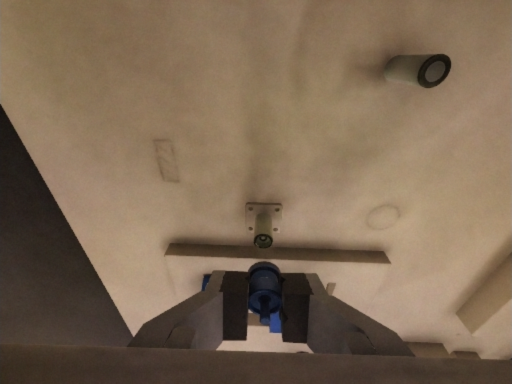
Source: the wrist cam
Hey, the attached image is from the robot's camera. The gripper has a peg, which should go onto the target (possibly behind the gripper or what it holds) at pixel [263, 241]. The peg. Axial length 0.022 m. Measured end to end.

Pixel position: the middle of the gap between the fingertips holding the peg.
(263, 286)

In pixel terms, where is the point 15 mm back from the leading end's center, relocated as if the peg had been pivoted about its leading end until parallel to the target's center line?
(263, 308)

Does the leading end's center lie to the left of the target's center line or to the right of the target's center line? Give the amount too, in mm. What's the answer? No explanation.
0 mm

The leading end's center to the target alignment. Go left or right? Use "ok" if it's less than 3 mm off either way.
ok

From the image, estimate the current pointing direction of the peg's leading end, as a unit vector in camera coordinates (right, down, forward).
[0.02, -0.36, 0.93]

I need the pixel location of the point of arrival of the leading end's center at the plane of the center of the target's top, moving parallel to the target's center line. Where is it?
(264, 262)

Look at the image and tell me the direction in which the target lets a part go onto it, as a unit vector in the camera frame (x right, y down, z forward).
[0.03, -0.53, 0.85]

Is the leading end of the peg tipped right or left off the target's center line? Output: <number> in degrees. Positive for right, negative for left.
-1

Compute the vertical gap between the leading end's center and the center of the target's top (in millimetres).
7

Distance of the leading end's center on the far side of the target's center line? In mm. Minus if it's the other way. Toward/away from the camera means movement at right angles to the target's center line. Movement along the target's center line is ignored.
13

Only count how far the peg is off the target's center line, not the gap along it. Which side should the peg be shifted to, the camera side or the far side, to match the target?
The camera side, 13 mm.

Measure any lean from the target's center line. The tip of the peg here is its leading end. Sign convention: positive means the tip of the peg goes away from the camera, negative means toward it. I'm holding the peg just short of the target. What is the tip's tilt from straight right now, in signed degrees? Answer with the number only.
11

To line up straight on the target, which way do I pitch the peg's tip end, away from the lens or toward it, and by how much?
Toward the lens, 11°

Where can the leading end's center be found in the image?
(264, 274)

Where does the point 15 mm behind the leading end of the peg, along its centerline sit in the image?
(264, 303)

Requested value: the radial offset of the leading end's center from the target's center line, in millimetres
13
